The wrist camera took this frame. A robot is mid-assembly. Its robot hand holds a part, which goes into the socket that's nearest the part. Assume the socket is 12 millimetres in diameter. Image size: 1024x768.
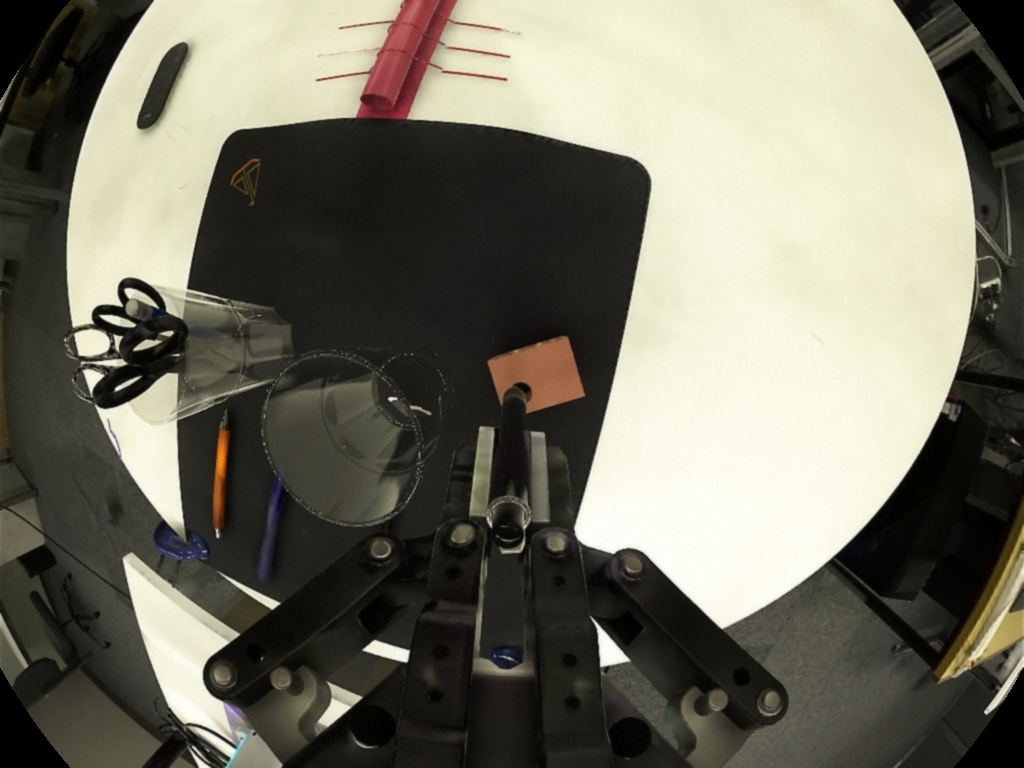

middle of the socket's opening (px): (520,393)
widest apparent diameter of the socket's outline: 23 px
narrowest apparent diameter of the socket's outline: 22 px
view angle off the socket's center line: 8.7°

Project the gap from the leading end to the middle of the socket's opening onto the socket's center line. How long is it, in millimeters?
Can't tell exactly from nearly end-on: roughly 0 to 15 mm. A look from the side would help.
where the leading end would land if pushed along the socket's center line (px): (515,387)
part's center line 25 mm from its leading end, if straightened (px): (511,396)

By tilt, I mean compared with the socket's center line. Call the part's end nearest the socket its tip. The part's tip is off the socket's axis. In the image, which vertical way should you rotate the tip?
Down

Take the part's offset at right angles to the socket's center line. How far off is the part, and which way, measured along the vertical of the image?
3.0 mm toward the top
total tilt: 5.5°
